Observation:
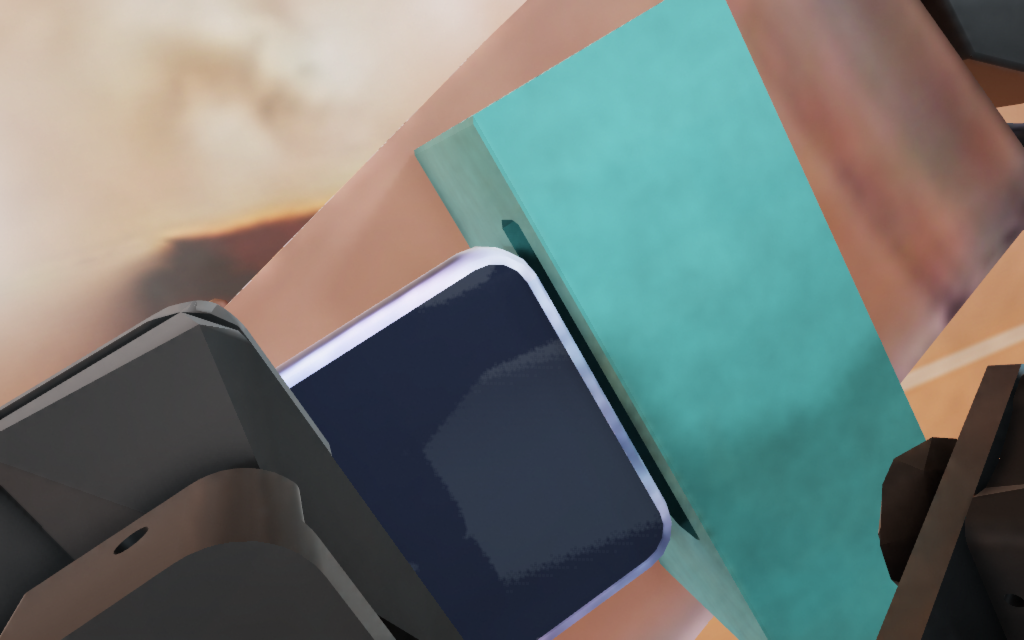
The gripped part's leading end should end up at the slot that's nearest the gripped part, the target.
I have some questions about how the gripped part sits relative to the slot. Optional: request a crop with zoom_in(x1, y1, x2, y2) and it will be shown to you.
zoom_in(280, 50, 870, 640)
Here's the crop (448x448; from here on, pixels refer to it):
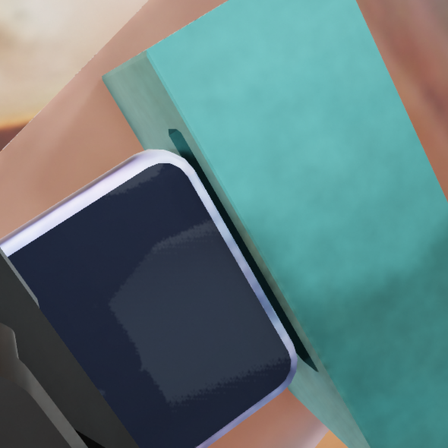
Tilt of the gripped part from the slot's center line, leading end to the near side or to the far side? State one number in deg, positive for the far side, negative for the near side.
-1
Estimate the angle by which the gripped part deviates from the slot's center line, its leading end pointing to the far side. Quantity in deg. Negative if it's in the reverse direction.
-1
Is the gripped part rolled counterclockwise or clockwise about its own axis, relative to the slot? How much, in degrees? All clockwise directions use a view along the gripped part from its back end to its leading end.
Clockwise, 2°
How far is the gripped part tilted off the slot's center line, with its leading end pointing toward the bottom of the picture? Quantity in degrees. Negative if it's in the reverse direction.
0
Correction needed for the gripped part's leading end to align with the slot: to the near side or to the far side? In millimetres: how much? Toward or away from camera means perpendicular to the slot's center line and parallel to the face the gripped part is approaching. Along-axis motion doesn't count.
0 mm
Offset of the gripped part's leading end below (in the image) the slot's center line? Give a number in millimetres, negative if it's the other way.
0
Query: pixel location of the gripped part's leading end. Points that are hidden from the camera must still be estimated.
(241, 258)
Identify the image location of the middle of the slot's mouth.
(244, 254)
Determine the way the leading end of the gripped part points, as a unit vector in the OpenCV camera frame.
[0.83, -0.54, 0.15]
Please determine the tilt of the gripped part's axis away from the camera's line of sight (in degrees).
79°
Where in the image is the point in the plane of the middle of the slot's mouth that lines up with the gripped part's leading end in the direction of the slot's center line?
(245, 255)
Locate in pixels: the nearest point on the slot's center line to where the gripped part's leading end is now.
(241, 257)
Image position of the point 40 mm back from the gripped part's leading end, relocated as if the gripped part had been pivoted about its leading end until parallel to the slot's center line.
(115, 345)
